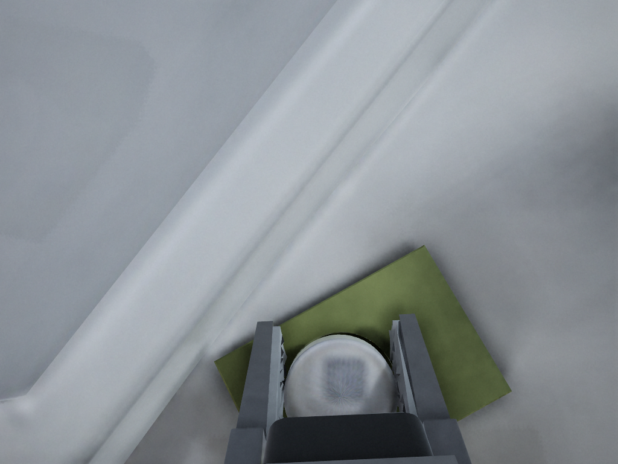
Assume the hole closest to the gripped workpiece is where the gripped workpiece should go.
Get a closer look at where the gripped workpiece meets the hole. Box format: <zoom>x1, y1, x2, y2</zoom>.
<zoom>240, 254, 450, 464</zoom>
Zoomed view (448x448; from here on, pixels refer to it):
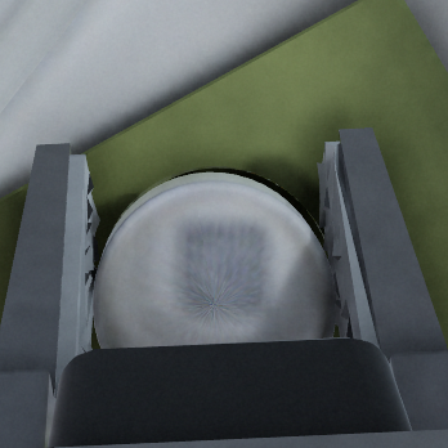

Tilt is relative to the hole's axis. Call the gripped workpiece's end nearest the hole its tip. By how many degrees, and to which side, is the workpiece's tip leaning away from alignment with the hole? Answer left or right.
4 degrees, left

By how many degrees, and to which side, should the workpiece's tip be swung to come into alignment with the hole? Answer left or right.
4 degrees, right

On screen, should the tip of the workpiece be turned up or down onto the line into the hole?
down

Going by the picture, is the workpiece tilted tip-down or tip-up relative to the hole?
tip-up

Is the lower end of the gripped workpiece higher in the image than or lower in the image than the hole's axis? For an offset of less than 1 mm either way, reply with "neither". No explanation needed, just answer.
neither

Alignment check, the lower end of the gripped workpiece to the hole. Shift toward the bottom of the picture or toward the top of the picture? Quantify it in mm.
down, 0.3 mm
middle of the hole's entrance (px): (216, 286)
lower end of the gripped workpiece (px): (212, 287)
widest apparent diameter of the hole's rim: 246 px
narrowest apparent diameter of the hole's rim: 236 px

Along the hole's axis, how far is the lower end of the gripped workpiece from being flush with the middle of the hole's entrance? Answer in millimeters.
Can't tell exactly when looking along the axis: about 0 to 9 mm. A look from the side would settle it.
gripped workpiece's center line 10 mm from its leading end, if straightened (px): (208, 292)
